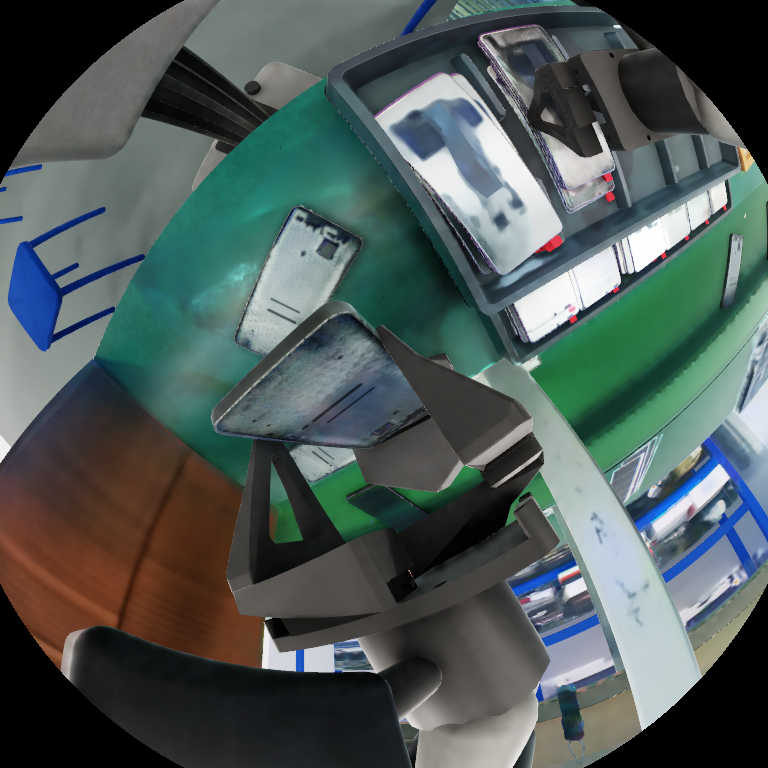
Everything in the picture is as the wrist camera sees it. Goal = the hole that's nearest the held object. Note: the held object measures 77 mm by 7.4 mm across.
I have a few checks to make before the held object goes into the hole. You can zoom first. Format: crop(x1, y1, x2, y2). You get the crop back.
crop(140, 220, 490, 570)
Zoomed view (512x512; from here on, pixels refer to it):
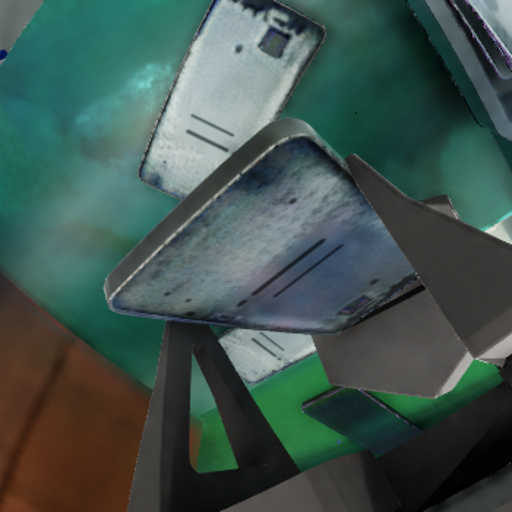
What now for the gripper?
Twist the held object 8.3° clockwise, as seen from its rear end. Shift the held object 1.8 mm toward the camera. Then slide it straight in.
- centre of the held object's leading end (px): [384, 295]
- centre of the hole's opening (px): [388, 296]
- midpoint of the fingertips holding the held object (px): [261, 242]
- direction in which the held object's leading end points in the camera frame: [0.37, 0.23, 0.90]
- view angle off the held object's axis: 19.3°
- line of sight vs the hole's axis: 19.9°
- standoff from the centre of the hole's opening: 2.4 mm
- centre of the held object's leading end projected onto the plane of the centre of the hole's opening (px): [385, 295]
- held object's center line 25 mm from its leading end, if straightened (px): [368, 289]
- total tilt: 1.2°
